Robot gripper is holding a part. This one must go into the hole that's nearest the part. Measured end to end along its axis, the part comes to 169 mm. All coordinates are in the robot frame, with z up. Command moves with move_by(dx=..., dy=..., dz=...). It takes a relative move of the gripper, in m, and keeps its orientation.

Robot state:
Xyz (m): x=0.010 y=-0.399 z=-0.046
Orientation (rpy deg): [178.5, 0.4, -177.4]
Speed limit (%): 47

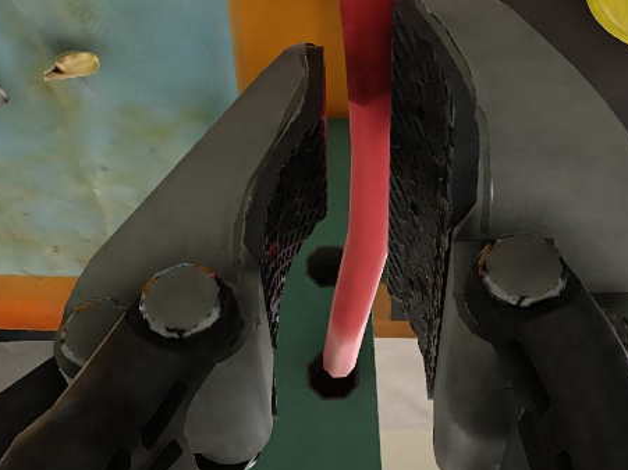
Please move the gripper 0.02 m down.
move_by(dx=0.000, dy=0.000, dz=-0.020)

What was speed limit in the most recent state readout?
47%
